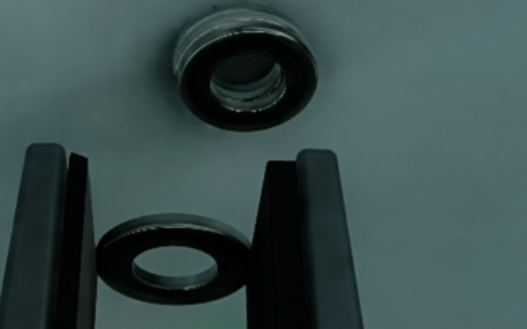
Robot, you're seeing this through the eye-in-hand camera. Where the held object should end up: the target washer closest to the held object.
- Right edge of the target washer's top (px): (318, 80)
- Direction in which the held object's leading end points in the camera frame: [0.04, -0.79, 0.61]
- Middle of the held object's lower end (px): (174, 255)
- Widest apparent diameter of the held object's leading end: 159 px
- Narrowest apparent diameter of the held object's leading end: 81 px
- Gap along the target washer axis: 27.7 mm
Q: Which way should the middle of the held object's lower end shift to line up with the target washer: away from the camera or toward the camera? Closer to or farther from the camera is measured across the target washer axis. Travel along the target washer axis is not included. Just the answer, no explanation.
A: Toward
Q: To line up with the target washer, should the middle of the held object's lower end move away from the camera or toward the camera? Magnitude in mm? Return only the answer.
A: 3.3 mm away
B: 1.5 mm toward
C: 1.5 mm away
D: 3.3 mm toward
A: D
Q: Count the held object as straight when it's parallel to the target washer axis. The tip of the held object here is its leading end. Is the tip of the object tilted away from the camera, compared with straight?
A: No
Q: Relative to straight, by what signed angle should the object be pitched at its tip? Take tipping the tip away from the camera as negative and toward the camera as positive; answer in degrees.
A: -9°
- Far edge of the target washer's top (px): (248, 134)
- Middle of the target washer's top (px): (247, 83)
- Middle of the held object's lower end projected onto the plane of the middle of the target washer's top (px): (173, 104)
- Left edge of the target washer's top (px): (177, 87)
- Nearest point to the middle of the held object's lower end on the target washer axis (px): (260, 234)
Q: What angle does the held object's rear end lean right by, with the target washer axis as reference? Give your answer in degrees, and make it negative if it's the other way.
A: -1
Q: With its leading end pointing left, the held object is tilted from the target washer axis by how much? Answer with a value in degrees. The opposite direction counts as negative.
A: -1
